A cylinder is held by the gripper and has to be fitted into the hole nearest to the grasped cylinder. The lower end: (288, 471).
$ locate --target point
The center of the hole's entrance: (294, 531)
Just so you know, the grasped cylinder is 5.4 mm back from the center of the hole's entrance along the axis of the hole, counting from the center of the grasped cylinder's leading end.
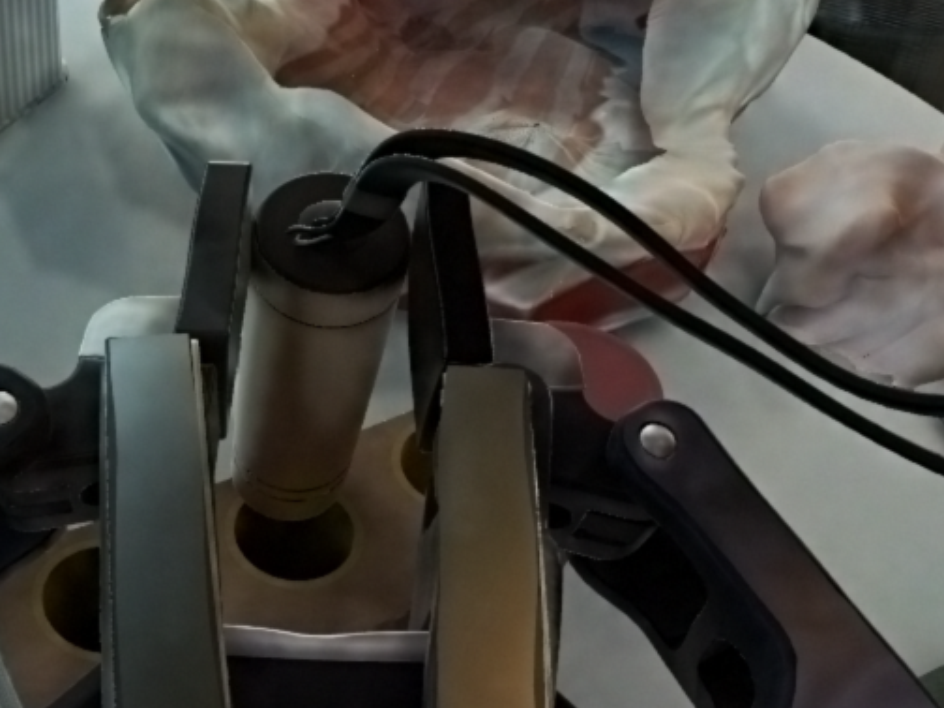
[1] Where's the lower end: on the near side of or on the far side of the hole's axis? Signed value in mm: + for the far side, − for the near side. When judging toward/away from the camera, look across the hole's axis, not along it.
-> +12

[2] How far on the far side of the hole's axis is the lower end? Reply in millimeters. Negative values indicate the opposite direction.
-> +12

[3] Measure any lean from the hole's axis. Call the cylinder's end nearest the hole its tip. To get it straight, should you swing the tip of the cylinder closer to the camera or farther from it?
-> closer

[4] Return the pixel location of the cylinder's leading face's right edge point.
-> (344, 481)

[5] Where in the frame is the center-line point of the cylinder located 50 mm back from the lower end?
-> (310, 355)

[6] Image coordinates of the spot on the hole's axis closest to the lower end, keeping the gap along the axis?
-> (297, 517)

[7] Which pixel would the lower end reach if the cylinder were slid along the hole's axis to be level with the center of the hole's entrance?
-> (285, 485)
